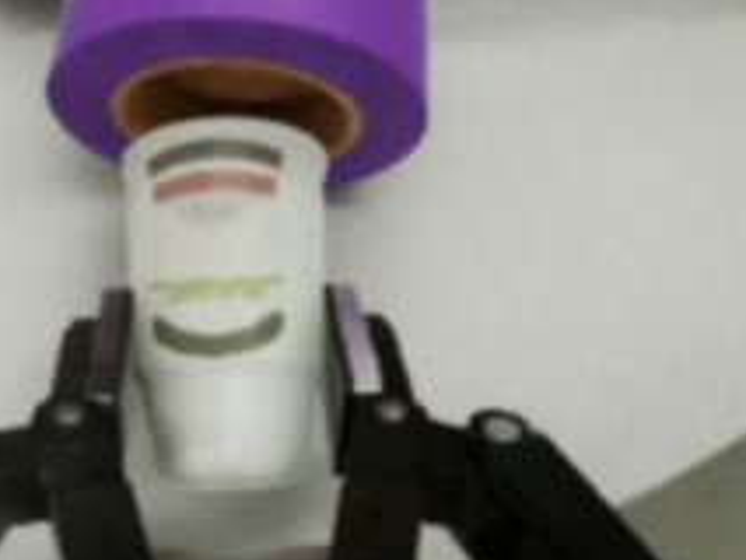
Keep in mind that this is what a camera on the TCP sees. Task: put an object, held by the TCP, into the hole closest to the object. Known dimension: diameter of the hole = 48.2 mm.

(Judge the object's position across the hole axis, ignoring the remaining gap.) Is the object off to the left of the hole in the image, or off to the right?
It's off to the left.
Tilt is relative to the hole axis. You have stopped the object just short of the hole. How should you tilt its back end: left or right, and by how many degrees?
Left, 6°
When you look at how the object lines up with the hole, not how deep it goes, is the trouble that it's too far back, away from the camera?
Yes
